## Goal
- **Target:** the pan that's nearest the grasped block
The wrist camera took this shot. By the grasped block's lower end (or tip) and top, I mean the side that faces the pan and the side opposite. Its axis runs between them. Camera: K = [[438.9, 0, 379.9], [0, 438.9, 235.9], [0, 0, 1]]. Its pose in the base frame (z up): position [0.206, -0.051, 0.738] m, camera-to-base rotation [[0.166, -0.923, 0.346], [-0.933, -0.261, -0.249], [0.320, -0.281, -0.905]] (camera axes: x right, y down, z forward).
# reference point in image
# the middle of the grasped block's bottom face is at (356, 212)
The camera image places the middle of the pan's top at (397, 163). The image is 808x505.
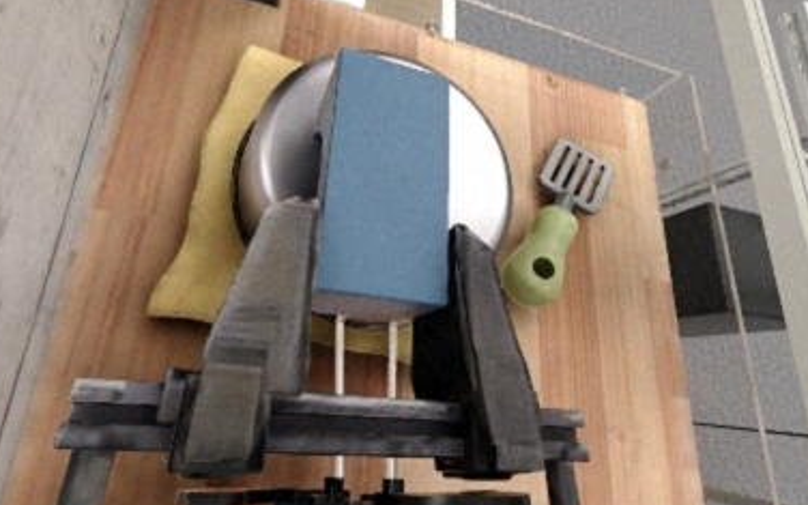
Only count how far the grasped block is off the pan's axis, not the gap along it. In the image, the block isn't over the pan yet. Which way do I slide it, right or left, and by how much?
Right, 14 mm

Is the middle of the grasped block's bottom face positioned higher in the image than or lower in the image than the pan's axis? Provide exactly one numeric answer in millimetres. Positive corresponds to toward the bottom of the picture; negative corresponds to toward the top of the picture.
19

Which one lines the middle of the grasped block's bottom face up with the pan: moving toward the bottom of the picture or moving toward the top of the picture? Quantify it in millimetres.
19 mm up

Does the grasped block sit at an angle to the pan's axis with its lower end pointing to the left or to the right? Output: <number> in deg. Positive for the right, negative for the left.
-1

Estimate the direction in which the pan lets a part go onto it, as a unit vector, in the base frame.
[0.00, 0.00, -1.00]

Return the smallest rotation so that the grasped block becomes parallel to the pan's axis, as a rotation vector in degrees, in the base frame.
[0, -1, 0]

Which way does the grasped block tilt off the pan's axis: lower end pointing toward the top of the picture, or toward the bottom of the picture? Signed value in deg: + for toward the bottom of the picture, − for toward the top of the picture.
1

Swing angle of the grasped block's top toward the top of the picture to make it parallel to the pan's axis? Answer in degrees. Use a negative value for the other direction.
-1

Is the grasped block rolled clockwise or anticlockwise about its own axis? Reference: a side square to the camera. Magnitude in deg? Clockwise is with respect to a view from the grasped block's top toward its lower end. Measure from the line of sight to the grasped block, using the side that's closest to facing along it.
31 degrees anticlockwise

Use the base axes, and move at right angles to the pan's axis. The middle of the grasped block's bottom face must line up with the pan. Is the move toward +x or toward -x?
+x
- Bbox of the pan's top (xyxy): [258, 49, 512, 296]
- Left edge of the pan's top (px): (258, 141)
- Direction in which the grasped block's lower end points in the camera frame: [-0.33, 0.29, 0.90]
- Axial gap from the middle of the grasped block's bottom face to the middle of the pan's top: 1 mm
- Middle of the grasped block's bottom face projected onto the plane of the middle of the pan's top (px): (354, 213)
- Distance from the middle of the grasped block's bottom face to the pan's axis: 23 mm
